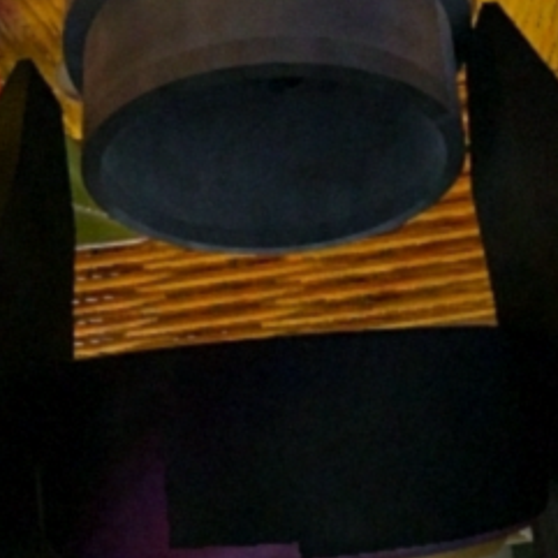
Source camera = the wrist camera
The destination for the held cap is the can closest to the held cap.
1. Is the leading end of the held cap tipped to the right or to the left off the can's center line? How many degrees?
Left, 2°

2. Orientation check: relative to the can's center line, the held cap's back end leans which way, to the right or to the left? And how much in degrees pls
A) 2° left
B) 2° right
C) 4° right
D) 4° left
B

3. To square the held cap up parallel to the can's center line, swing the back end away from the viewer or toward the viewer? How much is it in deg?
Toward, 13°

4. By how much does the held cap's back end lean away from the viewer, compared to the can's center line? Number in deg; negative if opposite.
13

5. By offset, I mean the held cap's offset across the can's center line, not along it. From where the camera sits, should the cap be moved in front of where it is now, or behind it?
in front

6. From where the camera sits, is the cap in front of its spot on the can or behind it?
behind
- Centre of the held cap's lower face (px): (279, 354)
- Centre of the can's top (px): (273, 179)
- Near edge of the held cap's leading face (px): (280, 334)
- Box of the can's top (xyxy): [78, 61, 467, 255]
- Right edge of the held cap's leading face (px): (520, 334)
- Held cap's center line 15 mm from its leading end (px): (291, 502)
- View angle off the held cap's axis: 87°
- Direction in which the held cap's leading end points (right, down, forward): [-0.08, -0.99, 0.10]
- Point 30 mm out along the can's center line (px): (287, 464)
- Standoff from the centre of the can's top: 18.2 mm
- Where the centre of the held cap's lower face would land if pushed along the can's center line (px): (271, 195)
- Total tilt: 13°
